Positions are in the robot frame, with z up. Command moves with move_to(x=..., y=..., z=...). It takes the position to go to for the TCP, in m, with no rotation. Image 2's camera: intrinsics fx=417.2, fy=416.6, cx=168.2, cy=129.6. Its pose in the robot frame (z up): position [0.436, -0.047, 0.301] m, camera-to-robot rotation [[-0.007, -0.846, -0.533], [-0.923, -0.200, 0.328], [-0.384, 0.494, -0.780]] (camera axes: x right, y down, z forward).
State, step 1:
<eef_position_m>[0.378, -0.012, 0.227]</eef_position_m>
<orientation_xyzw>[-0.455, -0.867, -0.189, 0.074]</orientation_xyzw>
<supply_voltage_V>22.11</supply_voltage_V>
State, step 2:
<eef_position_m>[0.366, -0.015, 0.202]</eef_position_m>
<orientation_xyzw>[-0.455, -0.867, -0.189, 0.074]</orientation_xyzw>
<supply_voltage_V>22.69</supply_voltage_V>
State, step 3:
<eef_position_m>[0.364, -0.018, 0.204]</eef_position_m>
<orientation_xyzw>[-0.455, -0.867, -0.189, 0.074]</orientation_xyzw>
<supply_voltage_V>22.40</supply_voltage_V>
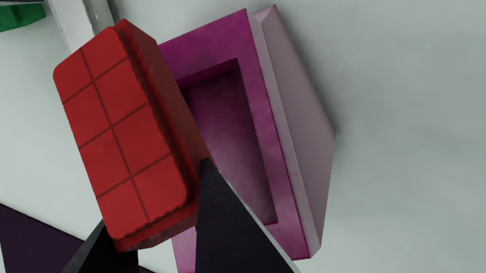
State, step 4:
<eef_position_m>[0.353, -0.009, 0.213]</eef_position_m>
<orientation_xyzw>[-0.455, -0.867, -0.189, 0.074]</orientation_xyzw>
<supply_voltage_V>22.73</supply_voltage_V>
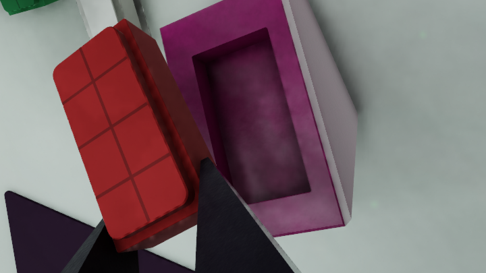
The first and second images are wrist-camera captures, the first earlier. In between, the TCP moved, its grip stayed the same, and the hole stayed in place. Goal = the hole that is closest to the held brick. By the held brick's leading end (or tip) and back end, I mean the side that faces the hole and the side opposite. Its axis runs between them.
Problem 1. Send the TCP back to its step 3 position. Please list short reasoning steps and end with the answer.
Now at [0.353, -0.009, 0.213]
Move by [0.011, -0.009, -0.009]
x: 0.353 + 0.011 = 0.364
y: -0.009 - 0.009 = -0.018
z: 0.213 - 0.009 = 0.204
Answer: move_to(x=0.364, y=-0.018, z=0.204)

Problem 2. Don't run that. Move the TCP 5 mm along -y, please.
move_to(x=0.353, y=-0.014, z=0.213)
